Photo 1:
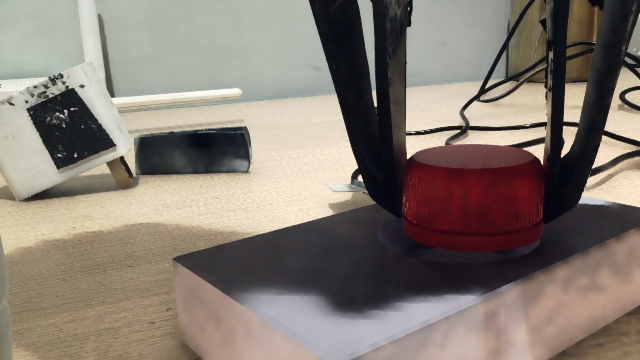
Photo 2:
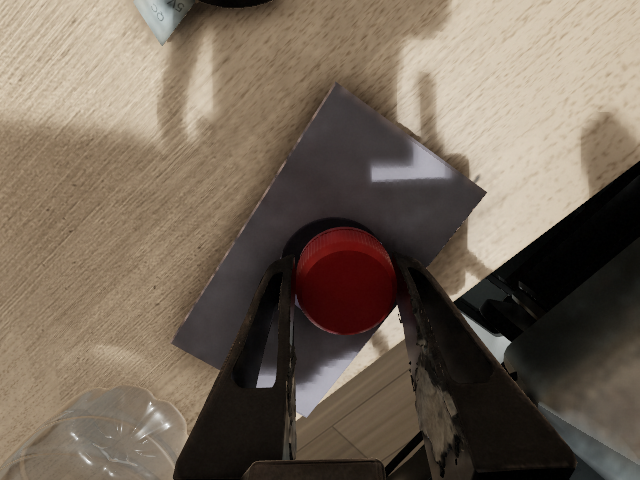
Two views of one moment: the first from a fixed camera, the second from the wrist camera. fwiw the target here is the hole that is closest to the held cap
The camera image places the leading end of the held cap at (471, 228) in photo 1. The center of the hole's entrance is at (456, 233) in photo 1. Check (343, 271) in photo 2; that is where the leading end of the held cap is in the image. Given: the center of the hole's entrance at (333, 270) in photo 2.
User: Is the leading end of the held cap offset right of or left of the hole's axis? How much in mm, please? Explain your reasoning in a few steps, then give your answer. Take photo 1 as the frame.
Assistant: Leading end at (471, 228), hole at (456, 233)
Gap along the axis ≈ 1.5 mm
Pushed straight in, it lands at (471, 234)
Its miss has a component of 14.7 px right
Scale that way ≈ 4.48 px/mm
Offset = 14.7 / 4.48 = 3.3 mm
Answer: right, 3.3 mm
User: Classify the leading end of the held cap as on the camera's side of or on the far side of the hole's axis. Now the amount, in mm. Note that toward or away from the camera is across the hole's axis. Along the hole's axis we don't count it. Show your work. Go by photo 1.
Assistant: Photo 1: leading end at (471, 228), hole at (456, 233)
Photo 2: leading end at (343, 271), hole at (333, 270)
Let g be the gap along the axis, d the offset away from photo 1's camera, and s the offset to the right in photo 1
s ≈ 3.3 mm
In photo 1 it looks 1.3 mm out along the axis: 0.95 g + 0.32 d = 1.3
In photo 2 it looks 0.7 mm out along the axis: 0.36 g - 0.93 d - 0.01 s = 0.7
Solving: g = 1.4 mm, d = -0.2 mm
Answer: camera's side, 0.2 mm
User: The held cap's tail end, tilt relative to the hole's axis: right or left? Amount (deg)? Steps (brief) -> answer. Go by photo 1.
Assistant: Leading end at (471, 228)
10 mm back along its center line: (471, 185)
If it were straight, that would be at (471, 185)
The difference has a component of 0.1 px left
At about 4.6 px/mm, that's 0.1 / 4.6 = 0.0 mm
Its tail end leans asin(0.0 / 10) = 0° that way
Answer: 0°
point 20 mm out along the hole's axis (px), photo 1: (457, 148)
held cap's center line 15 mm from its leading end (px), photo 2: (346, 290)
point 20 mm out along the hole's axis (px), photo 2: (336, 295)
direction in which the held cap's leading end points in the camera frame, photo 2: [0.00, -0.29, 0.96]
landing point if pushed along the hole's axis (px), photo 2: (343, 269)
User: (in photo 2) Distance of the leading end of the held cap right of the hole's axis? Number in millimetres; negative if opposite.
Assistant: +3.3
